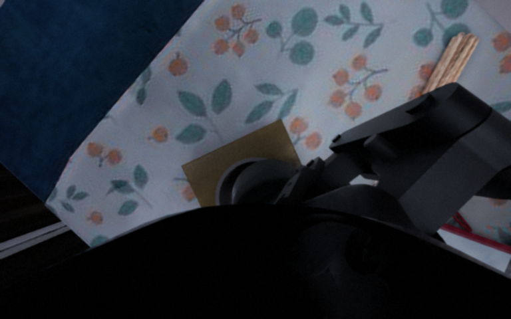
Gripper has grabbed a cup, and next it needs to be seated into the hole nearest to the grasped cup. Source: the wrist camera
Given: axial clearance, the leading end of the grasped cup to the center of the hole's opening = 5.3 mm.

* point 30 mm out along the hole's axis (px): (254, 210)
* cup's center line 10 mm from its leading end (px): (272, 201)
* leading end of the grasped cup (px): (270, 197)
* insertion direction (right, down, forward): [0.06, -0.07, 1.00]
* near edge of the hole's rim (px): (256, 161)
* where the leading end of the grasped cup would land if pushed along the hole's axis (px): (270, 195)
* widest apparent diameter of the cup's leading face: 78 px
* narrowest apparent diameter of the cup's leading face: 74 px
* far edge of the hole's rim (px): (256, 235)
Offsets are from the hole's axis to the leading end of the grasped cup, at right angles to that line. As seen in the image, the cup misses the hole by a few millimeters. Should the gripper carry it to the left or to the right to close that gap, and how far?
To the left, 14.7 mm
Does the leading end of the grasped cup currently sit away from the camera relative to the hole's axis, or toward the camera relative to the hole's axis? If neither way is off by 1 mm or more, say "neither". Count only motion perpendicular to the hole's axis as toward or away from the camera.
toward
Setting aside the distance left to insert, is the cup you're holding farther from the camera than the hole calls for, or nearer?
Nearer
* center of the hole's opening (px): (256, 198)
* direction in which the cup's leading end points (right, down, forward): [-0.02, -0.14, 0.99]
